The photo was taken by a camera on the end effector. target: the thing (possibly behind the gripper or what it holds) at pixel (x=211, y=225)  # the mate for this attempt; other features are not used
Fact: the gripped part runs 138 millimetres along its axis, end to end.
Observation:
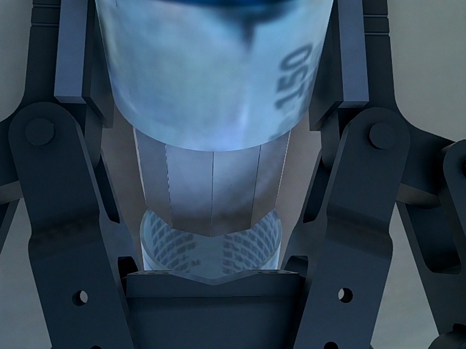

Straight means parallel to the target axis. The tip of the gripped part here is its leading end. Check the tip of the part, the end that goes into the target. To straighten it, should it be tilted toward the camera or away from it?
Toward the camera
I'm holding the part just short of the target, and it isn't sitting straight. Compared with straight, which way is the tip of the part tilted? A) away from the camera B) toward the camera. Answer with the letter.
A
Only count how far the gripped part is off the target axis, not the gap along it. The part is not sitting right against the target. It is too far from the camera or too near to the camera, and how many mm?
Too near to the camera, by 3 mm.
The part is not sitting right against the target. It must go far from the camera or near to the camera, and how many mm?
Far from the camera, by 3 mm.
